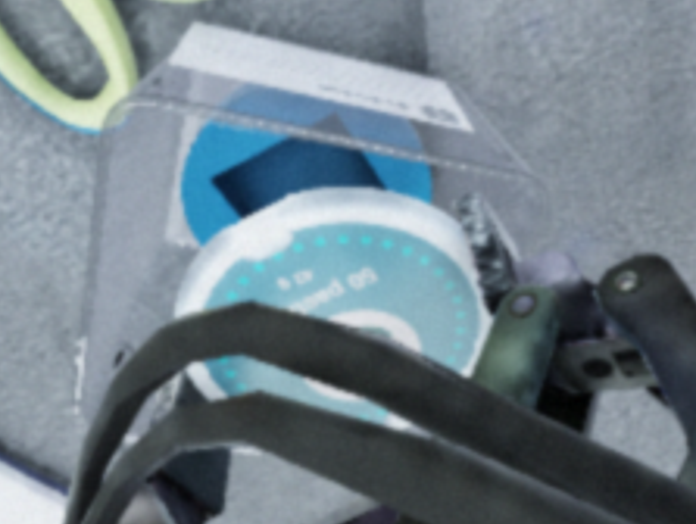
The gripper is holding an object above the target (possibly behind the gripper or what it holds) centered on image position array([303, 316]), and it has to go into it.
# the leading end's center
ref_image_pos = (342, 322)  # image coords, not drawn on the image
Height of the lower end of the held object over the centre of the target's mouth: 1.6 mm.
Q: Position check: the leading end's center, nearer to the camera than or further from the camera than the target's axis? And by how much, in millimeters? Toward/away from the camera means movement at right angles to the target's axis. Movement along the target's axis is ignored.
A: further, 1.0 mm

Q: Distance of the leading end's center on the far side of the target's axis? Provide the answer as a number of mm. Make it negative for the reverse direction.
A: +1.0

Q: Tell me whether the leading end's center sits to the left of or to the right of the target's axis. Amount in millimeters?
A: right, 9.5 mm

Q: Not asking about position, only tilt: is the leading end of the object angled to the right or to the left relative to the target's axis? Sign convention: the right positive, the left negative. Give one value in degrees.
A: -0.3
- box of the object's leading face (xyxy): [175, 186, 498, 431]
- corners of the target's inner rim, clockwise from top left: (115, 98), (552, 190), (430, 462), (77, 430)
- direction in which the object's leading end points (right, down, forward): [-0.14, -0.49, 0.86]
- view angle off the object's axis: 42.2°
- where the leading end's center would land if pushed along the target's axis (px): (342, 317)
